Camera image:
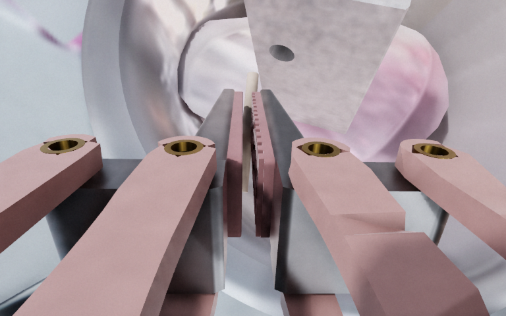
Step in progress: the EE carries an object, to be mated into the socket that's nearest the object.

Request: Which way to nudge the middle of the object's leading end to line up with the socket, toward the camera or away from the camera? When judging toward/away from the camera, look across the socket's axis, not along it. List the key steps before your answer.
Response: Leading end at (252, 74), socket at (281, 53)
Gap along the axis ≈ 7.5 mm
Pushed straight in, it lands at (258, 59)
Its miss has a component of 13.6 px away from the camera
Scale that way ≈ 1.36 px/mm
Offset = 13.6 / 1.36 = 10.0 mm
Answer: Toward
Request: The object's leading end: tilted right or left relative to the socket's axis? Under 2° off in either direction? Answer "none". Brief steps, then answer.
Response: Leading end at (252, 74)
30 mm back along its center line: (245, 145)
If it were straight, that would be at (227, 141)
The difference has a component of 19.0 px right
At about 2.58 px/mm, that's 19.0 / 2.58 = 7.4 mm
Its tail end leans asin(7.4 / 30) = 14° that way, so its leading end points left
Answer: Left
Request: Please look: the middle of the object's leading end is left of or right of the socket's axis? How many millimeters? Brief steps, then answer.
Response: Leading end at (252, 74), socket at (281, 53)
Gap along the axis ≈ 7.5 mm
Pushed straight in, it lands at (258, 59)
Its miss has a component of 19.2 px left
Scale that way ≈ 2.52 px/mm
Offset = 19.2 / 2.52 = 7.6 mm
Answer: Left, 7.6 mm
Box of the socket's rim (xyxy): [269, 44, 294, 61]
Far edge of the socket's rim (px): (278, 60)
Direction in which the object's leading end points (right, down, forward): [0.09, -0.98, 0.20]
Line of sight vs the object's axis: 63°
